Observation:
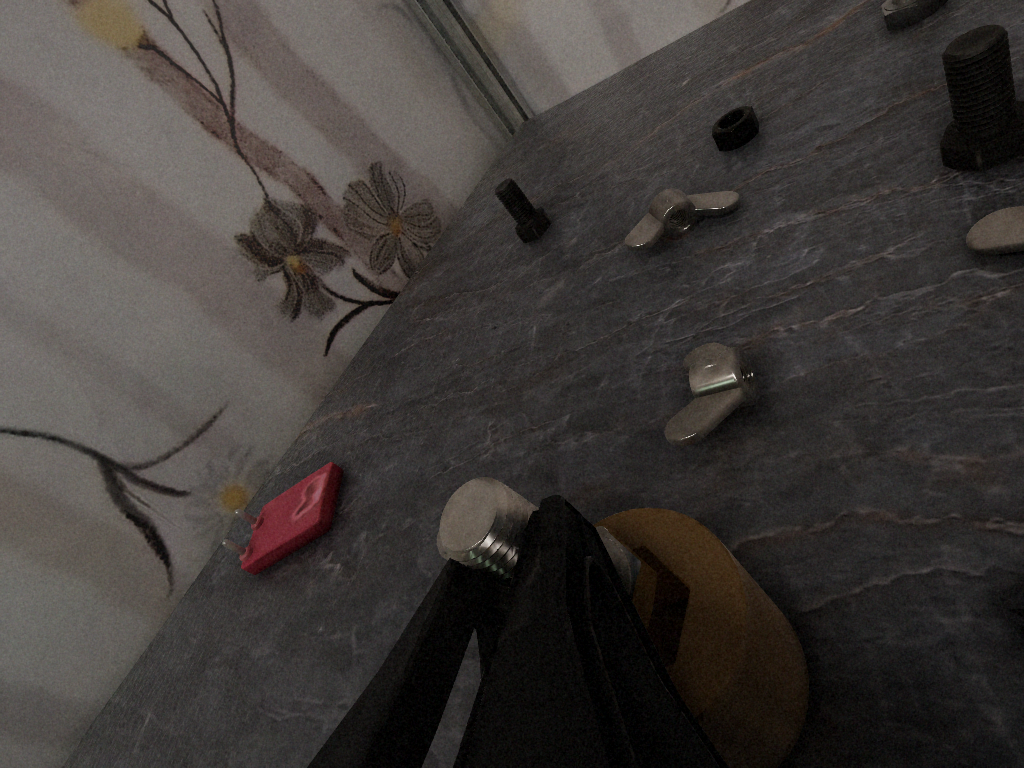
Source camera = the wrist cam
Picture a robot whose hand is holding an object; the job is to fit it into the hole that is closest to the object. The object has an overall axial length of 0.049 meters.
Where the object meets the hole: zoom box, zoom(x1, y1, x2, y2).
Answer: zoom(440, 350, 780, 690)
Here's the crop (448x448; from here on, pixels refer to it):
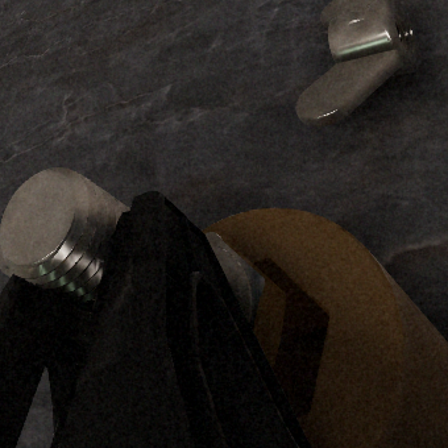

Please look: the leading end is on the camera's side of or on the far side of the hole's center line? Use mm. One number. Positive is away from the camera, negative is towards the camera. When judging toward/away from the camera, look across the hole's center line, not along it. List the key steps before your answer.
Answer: Leading end at [219, 326], hole at [246, 343]
Gap along the axis ≈ 1.3 mm
Pushed straight in, it lands at [223, 329]
Its miss has a component of 27.5 px away from the camera
Scale that way ≈ 5.05 px/mm
Offset = 27.5 / 5.05 = 5.4 mm
So: 5.4

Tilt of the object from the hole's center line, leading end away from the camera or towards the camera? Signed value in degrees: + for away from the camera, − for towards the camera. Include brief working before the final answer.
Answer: If it were straight, the object would be seen about 37° from end-on
It's seen about 33° from end-on
Its rear end leans 37 - 33 = 4° towards the camera, so its leading end points away from the camera
So: 4

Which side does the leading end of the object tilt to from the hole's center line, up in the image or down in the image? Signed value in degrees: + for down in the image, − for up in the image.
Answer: -4
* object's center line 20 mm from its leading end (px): [156, 287]
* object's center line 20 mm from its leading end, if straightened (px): [156, 275]
